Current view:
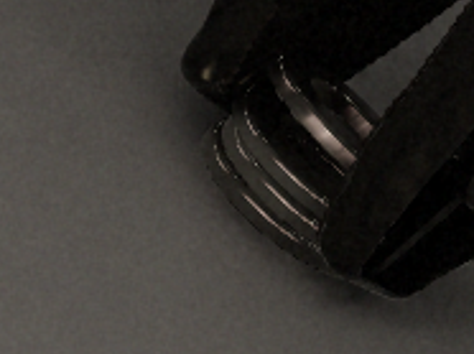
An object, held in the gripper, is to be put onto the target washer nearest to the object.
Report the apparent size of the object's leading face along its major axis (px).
218 px
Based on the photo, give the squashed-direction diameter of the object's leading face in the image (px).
44 px
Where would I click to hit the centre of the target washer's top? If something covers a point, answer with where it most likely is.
[331, 154]
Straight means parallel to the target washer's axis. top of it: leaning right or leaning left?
right
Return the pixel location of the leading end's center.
[341, 136]
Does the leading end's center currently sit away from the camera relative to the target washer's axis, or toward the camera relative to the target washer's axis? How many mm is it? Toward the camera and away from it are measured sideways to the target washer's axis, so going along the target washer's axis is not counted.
Toward, 0.4 mm
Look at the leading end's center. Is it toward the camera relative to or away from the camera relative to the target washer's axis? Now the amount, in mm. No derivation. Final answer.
Toward, 0.4 mm
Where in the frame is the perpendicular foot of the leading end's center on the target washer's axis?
[345, 138]
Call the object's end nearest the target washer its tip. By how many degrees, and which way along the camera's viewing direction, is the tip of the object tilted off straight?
8° toward the camera
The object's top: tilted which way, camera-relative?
Away from the camera.
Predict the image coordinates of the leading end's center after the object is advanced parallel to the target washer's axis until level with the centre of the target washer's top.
[328, 153]
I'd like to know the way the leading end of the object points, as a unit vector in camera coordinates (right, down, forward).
[-0.70, 0.69, 0.17]
